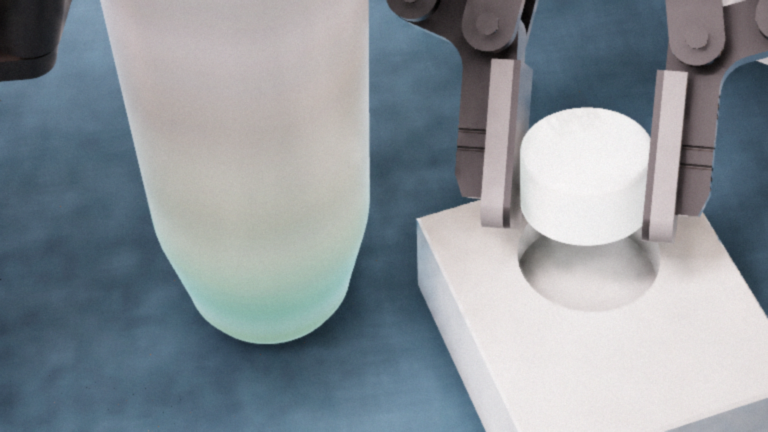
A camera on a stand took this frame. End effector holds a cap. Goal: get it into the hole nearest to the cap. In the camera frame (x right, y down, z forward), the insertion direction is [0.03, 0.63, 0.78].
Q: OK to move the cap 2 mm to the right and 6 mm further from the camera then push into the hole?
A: No. That move goes the wrong way. Swing the cap's upper end 4 degrees to the right and 8 degrees nearer to the camera, pivoting on its bottom. Move the cap 2 mm to the right and 6 mm nearer to the camera. Then push it straight in.
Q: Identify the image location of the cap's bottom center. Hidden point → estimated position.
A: (586, 201)
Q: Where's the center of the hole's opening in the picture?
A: (588, 254)
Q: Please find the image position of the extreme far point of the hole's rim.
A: (594, 199)
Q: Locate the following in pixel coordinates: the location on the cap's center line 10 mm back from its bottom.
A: (586, 168)
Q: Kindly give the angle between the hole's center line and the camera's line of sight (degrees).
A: 38
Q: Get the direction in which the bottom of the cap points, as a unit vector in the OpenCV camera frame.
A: [0.07, 0.74, 0.67]
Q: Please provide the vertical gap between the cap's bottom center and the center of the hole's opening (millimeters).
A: 12
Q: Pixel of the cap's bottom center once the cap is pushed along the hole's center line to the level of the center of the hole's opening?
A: (583, 233)
